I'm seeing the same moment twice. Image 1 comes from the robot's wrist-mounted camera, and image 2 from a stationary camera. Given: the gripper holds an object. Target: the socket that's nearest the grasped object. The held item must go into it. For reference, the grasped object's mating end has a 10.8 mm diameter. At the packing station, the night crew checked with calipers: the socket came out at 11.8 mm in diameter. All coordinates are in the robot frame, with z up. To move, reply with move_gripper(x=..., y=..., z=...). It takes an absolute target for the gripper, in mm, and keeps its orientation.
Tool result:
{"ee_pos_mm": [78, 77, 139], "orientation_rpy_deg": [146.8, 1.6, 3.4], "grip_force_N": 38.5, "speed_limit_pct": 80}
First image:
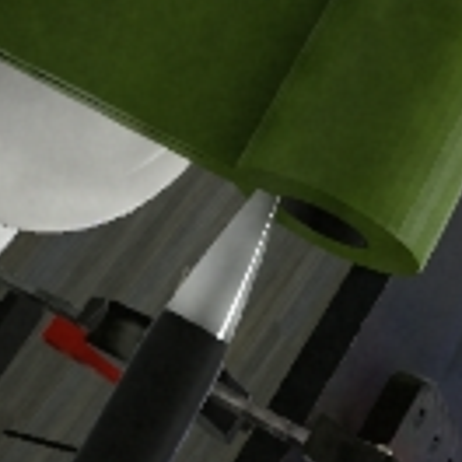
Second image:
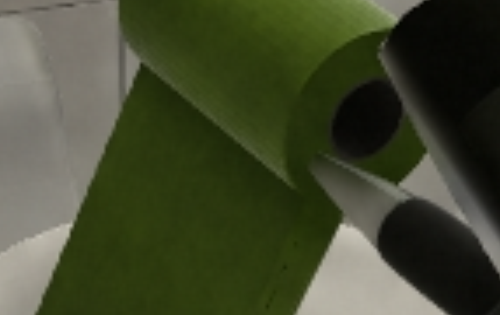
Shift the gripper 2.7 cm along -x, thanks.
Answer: move_gripper(x=51, y=77, z=139)
